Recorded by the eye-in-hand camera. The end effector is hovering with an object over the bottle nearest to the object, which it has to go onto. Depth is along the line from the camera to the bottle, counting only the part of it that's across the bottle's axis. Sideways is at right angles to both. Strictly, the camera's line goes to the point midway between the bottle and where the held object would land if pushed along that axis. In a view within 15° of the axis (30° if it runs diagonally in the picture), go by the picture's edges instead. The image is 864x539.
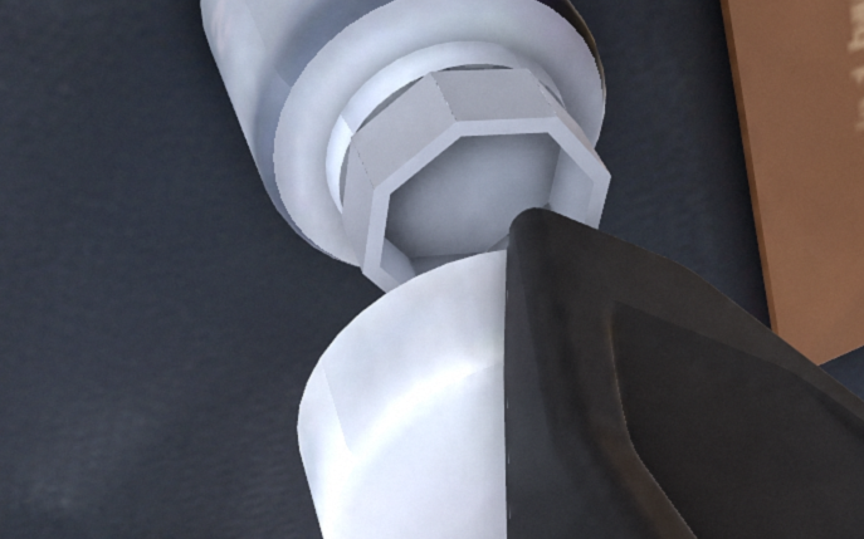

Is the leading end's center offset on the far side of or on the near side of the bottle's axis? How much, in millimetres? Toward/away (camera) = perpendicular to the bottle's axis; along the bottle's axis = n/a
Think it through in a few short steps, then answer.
Leading end at [487, 387], bottle at [486, 224]
Gap along the axis ≈ 23.0 mm
Pushed straight on, it lands at [399, 194]
Its miss has a component of 66.2 px to the near side
Scale that way ≈ 9.39 px/mm
Offset = 66.2 / 9.39 = 7.1 mm
=> Near side, 7.1 mm
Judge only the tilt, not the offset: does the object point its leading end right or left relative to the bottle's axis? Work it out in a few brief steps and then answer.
Leading end at [487, 387]
10 mm back along its center line: [529, 493]
If it were straight, that would be at [535, 491]
The difference has a component of 6.3 px left
At about 15.51 px/mm, that's 6.3 / 15.51 = 0.4 mm
Its back end leans asin(0.4 / 10) = 2° that way, so its leading end points right
=> Right
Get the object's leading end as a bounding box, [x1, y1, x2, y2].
[293, 234, 672, 519]
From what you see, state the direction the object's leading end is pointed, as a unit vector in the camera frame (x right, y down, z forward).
[-0.25, -0.67, 0.70]
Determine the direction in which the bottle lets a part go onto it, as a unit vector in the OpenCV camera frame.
[-0.29, -0.65, 0.70]
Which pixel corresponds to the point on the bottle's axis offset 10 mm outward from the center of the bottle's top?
[526, 300]
